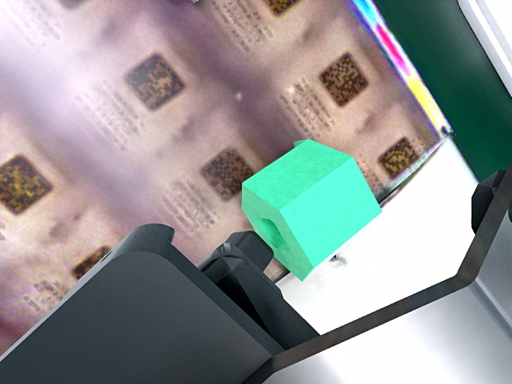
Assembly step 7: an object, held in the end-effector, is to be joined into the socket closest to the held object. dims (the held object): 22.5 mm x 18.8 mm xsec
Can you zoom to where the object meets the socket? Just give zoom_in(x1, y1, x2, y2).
zoom_in(190, 170, 300, 280)
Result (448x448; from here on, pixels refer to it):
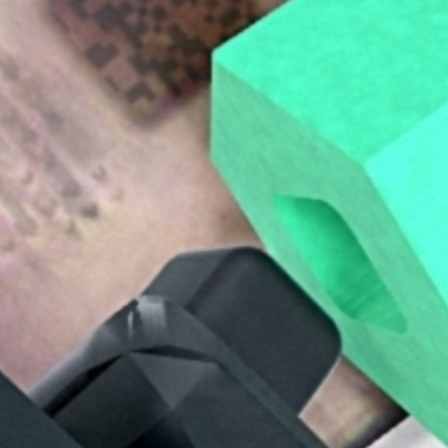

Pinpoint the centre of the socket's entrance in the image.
(337, 261)

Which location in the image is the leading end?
(267, 287)

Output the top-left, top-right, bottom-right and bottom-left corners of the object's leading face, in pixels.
(183, 243), (261, 234), (358, 335), (272, 333)

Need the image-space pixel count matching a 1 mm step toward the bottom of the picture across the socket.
8.0

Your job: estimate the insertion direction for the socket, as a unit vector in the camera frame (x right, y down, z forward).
[0.78, -0.54, 0.31]

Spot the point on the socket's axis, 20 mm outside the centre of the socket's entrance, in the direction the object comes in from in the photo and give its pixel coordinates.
(209, 357)

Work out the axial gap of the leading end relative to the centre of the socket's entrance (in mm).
10

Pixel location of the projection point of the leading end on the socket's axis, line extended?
(272, 310)

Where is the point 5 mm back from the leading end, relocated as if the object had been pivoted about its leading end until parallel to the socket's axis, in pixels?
(234, 311)

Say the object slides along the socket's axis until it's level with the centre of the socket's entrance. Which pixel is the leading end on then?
(333, 238)

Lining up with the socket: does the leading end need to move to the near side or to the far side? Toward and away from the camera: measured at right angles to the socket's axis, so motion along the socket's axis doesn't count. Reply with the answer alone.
far side

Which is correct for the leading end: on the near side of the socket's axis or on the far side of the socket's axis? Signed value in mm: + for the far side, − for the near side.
-5

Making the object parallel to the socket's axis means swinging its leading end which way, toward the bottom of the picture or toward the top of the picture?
down

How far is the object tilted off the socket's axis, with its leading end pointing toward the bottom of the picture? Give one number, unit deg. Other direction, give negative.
-15

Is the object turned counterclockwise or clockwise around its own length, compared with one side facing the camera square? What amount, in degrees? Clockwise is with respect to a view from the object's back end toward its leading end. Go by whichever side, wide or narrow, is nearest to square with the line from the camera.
21 degrees clockwise

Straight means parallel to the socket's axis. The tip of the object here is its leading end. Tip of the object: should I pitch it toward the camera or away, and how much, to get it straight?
Toward, 7°

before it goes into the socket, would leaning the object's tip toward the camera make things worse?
no
